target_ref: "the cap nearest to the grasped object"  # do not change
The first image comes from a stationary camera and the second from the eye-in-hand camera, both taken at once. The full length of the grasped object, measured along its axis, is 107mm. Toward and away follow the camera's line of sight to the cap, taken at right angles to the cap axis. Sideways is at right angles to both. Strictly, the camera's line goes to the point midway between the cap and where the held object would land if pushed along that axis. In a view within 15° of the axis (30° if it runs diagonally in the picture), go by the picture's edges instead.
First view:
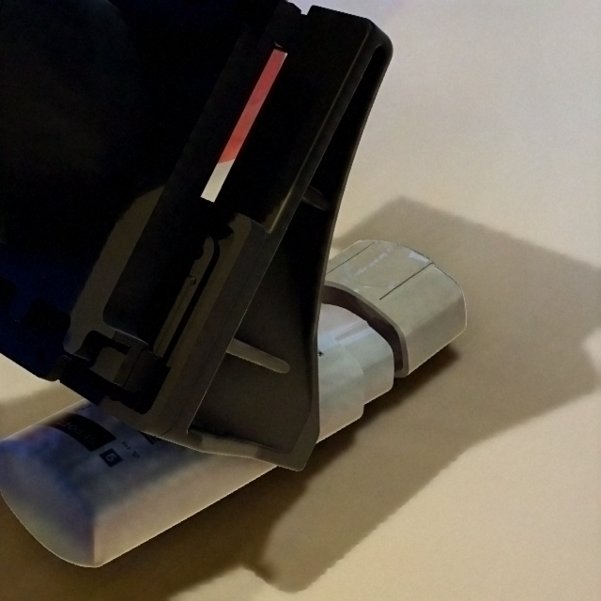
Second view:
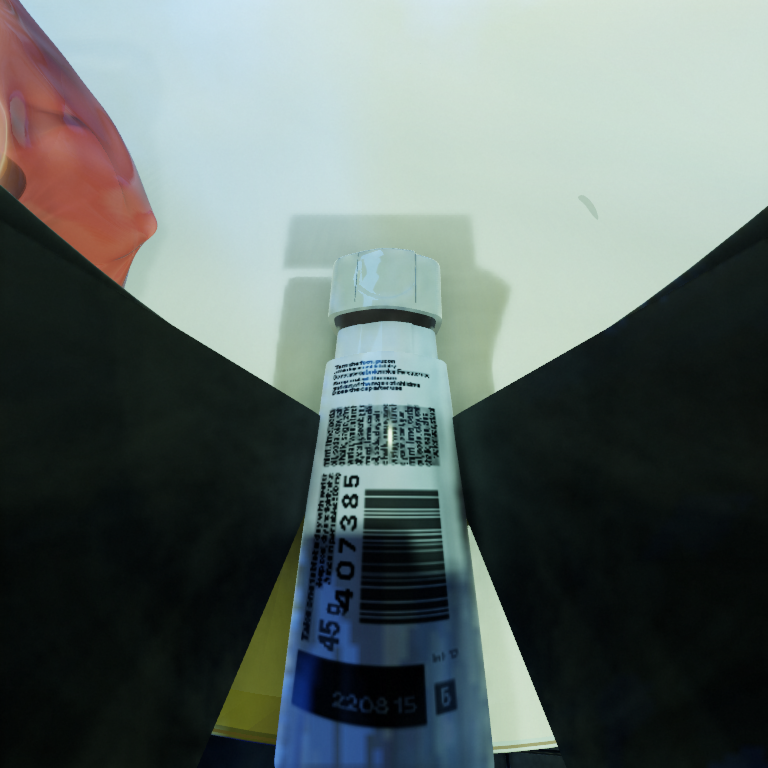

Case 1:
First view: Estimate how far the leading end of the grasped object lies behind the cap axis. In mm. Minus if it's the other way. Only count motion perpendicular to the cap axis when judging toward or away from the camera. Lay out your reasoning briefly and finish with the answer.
The first view: leading end at [343, 345], cap at [351, 327]
The second view: leading end at [386, 341], cap at [385, 327]
Let g be the gap along the axis, d the offset away from the first view's camera, and s the offset downward in the first view
s ≈ 2.9 mm
In the first view it looks 5.1 mm out along the axis: 0.85 g + 0.53 d = 5.1
In the second view it looks 0.6 mm across the axis (right is positive): -0.7 d + 0.71 s = 0.6
Solving: g = 4.7 mm, d = 2.1 mm
=> 2.1

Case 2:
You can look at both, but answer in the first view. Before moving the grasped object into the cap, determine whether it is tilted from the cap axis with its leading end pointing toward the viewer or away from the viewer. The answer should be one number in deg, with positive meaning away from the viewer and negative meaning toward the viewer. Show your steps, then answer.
If it were straight, the grasped object would be seen about 59° from end-on
It's seen about 51° from end-on
Its back end leans 59 - 51 = 8° toward the viewer, so its leading end points away from the viewer
=> 8

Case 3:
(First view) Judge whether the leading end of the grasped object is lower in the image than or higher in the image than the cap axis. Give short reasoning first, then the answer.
Leading end at [343, 345], cap at [351, 327]
Gap along the axis ≈ 4.7 mm
Pushed straight in, it lands at [354, 337]
Its miss has a component of 9.8 px toward the bottom of the picture
Scale that way ≈ 3.37 px/mm
Offset = 9.8 / 3.37 = 2.9 mm
=> lower

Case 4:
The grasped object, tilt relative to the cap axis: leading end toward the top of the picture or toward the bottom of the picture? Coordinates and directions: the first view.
down

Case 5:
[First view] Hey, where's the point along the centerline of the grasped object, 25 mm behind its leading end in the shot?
[282, 377]

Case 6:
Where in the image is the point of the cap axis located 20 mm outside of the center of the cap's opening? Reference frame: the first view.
[303, 362]

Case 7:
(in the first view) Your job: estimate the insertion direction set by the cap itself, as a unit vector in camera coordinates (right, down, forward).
[0.71, -0.49, 0.51]

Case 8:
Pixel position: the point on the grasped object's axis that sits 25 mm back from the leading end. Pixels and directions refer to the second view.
[386, 396]

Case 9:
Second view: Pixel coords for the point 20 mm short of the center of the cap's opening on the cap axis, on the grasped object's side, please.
[384, 373]

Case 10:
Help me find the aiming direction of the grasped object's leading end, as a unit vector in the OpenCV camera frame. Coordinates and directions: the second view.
[0.01, -0.89, 0.45]

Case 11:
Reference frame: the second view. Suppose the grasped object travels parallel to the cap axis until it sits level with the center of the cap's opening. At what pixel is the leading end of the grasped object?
[386, 331]

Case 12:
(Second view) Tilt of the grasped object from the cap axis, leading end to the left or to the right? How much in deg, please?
1° left
